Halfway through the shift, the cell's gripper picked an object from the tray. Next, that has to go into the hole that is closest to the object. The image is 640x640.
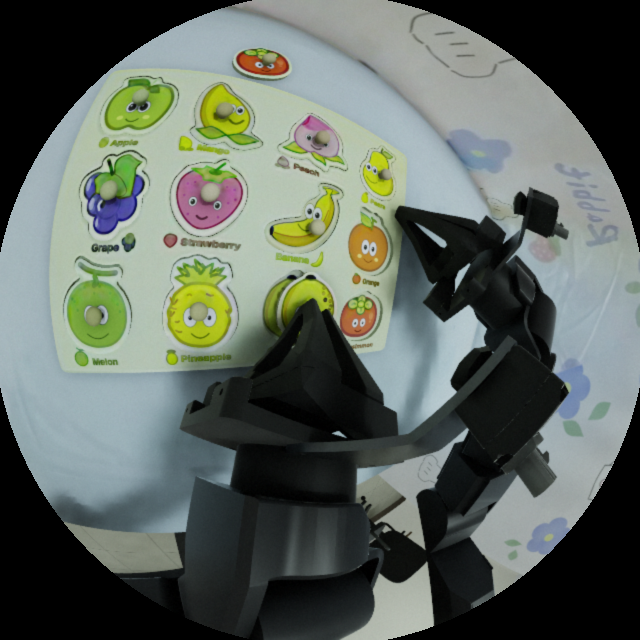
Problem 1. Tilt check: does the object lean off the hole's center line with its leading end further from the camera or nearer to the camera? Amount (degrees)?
further, 7 deg
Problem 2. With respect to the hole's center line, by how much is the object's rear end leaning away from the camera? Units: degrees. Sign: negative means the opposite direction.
-7
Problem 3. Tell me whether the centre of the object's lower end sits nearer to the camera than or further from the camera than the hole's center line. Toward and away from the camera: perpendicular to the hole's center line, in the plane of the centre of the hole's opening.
further
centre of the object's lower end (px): (306, 310)
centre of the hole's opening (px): (293, 309)
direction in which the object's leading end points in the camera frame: [-0.45, -0.19, 0.87]
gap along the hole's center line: 4 mm
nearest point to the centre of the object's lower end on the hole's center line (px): (295, 310)
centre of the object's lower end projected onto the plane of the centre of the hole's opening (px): (304, 309)
